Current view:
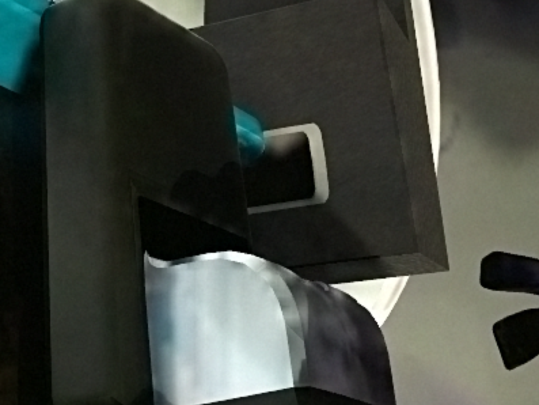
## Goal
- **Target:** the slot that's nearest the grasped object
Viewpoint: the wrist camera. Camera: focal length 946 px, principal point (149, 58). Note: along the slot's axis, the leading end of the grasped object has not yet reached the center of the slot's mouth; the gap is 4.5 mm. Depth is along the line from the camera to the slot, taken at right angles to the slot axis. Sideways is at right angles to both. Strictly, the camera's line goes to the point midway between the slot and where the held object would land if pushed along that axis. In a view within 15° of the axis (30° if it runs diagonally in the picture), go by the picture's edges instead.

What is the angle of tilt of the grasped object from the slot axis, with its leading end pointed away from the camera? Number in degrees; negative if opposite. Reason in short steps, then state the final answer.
Leading end at (239, 158)
30 mm back along its center line: (90, 82)
If it were straight, that would be at (140, 102)
The difference has a component of 57.7 px away from the camera
At about 8.32 px/mm, that's 57.7 / 8.32 = 6.9 mm
Its back end leans asin(6.9 / 30) = 13° that way, so its leading end points toward the camera
Answer: -13
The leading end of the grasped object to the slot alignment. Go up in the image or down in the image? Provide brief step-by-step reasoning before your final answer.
Leading end at (239, 158), slot at (243, 174)
Gap along the axis ≈ 4.5 mm
Pushed straight in, it lands at (250, 164)
Its miss has a component of 12.2 px up in the image
Scale that way ≈ 7.55 px/mm
Offset = 12.2 / 7.55 = 1.6 mm
Answer: down
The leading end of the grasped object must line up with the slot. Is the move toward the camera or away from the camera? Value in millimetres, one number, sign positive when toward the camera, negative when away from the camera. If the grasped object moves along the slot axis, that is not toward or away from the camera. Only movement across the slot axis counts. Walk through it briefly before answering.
Leading end at (239, 158), slot at (243, 174)
Gap along the axis ≈ 4.5 mm
Pushed straight in, it lands at (250, 164)
Its miss has a component of 1.1 px toward the camera
Scale that way ≈ 7.08 px/mm
Offset = 1.1 / 7.08 = 0.2 mm
Answer: -0.2
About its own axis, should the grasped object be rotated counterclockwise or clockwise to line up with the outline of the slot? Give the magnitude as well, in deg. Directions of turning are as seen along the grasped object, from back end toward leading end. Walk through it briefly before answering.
Across its leading end, its midline runs from (237, 146) to (241, 169)
Matched to the slot, that would run from (238, 146) to (239, 169)
So it's rolled about 7° counterclockwise
Answer: 7° clockwise
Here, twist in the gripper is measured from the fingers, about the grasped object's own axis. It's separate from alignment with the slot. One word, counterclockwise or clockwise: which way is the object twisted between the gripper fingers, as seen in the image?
counterclockwise
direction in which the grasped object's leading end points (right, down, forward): [0.59, 0.34, 0.73]
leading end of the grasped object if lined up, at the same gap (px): (232, 168)
